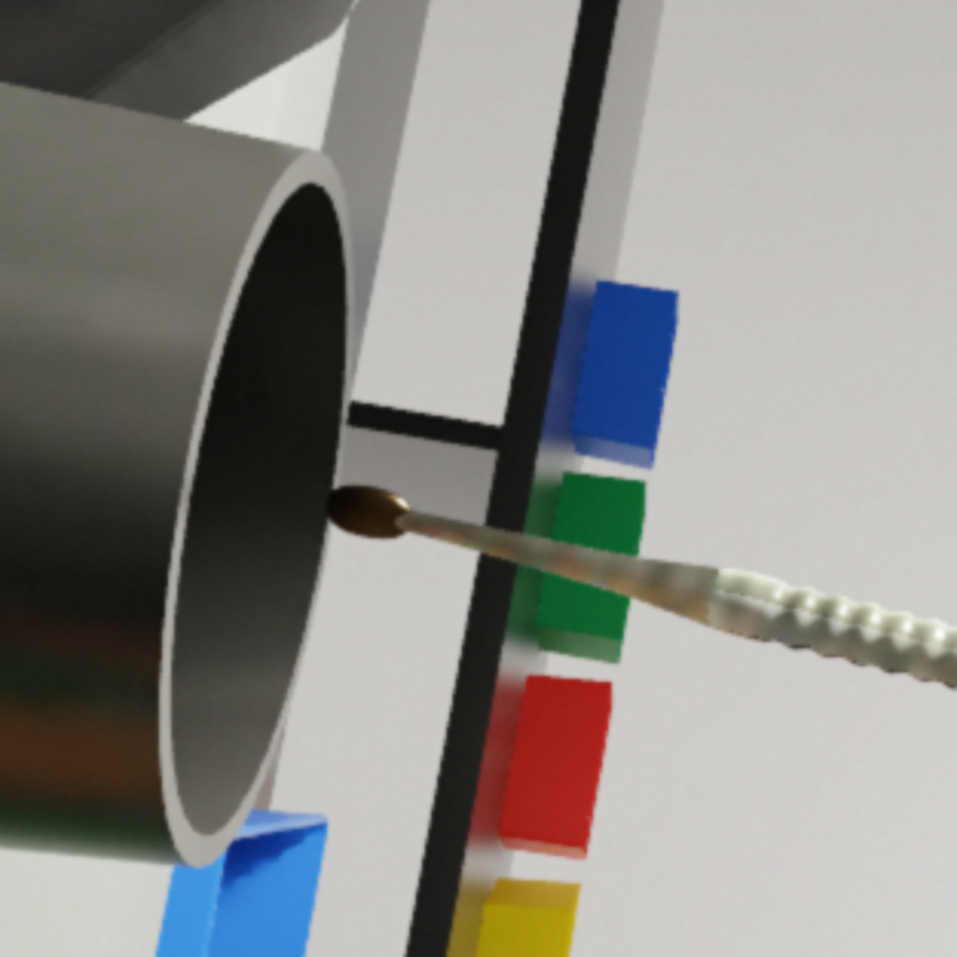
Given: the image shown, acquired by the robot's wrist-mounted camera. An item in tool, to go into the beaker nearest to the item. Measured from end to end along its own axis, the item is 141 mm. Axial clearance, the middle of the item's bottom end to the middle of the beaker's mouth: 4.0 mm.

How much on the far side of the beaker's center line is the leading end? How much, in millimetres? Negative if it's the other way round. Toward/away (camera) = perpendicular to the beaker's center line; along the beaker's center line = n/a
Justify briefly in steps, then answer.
Leading end at (327, 502), beaker at (268, 509)
Gap along the axis ≈ 4.0 mm
Pushed straight in, it lands at (257, 491)
Its miss has a component of 13.5 px to the near side
Scale that way ≈ 3.37 px/mm
Offset = 13.5 / 3.37 = 4.0 mm
So: -4.0

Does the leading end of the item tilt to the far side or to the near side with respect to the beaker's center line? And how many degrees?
10° to the far side

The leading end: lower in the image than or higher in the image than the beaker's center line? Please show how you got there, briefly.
Leading end at (327, 502), beaker at (268, 509)
Gap along the axis ≈ 4.0 mm
Pushed straight in, it lands at (257, 491)
Its miss has a component of 16.2 px toward the top of the picture
Scale that way ≈ 15.85 px/mm
Offset = 16.2 / 15.85 = 1.0 mm
So: higher
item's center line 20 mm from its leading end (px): (647, 582)
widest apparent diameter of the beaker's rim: 659 px
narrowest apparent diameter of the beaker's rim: 142 px
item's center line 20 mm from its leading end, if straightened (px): (660, 555)
